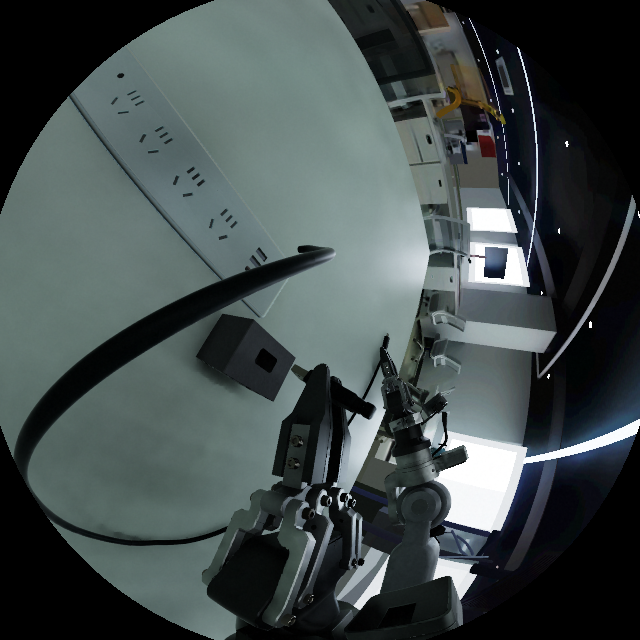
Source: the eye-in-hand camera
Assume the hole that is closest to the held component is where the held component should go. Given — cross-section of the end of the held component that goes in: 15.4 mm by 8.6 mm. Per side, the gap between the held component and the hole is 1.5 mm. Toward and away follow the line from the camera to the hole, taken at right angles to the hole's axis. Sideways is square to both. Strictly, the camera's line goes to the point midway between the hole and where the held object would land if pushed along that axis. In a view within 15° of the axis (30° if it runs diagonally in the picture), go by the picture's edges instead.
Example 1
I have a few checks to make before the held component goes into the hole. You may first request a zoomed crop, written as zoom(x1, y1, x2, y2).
zoom(240, 280, 400, 440)
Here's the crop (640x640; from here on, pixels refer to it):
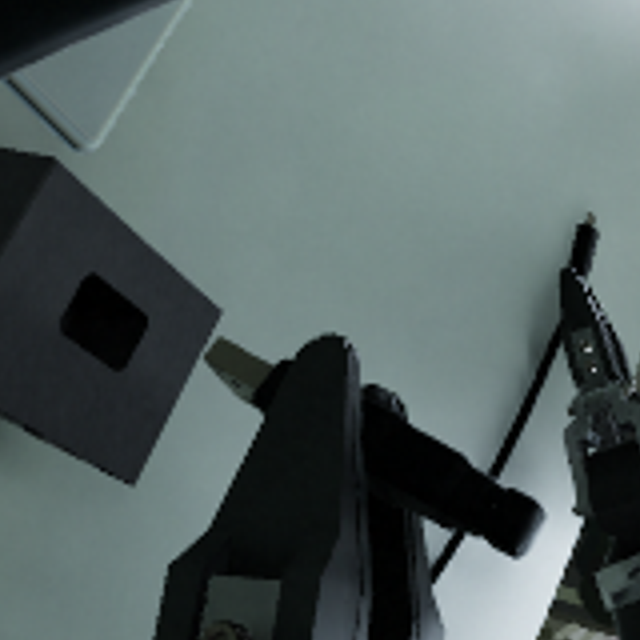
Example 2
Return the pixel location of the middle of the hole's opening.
[105, 323]
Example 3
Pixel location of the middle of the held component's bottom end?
[228, 366]
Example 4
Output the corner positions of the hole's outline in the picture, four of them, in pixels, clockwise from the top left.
[89, 267], [152, 319], [121, 376], [55, 329]
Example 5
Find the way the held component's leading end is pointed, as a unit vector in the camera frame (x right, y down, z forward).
[-0.72, -0.24, 0.65]
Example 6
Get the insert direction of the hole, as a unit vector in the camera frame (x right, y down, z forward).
[-0.80, -0.11, 0.59]
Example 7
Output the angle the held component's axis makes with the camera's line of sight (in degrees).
50°
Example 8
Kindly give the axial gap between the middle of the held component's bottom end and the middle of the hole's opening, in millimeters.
27 mm
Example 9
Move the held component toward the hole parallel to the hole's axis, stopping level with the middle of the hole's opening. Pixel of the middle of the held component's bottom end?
[112, 327]
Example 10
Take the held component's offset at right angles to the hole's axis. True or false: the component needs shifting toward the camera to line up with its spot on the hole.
True
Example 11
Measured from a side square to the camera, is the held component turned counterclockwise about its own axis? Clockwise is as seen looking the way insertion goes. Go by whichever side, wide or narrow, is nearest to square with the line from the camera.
no
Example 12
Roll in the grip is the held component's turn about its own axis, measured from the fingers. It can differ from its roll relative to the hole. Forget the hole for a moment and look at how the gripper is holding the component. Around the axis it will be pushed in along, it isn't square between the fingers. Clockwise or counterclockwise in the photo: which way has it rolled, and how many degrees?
clockwise, 8 degrees
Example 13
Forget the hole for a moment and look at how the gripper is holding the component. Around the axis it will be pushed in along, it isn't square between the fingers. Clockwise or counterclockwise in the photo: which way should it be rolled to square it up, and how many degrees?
counterclockwise, 8 degrees
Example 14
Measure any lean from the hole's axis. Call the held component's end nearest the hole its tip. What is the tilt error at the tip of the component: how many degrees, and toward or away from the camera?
2° away from the camera
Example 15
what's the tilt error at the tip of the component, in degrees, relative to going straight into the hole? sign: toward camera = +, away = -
-2°
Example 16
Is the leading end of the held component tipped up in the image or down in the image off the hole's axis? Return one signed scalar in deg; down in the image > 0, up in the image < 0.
-9
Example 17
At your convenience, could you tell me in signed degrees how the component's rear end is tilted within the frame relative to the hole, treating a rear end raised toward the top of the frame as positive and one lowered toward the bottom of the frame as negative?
-9°
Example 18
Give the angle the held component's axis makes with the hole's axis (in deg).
9°
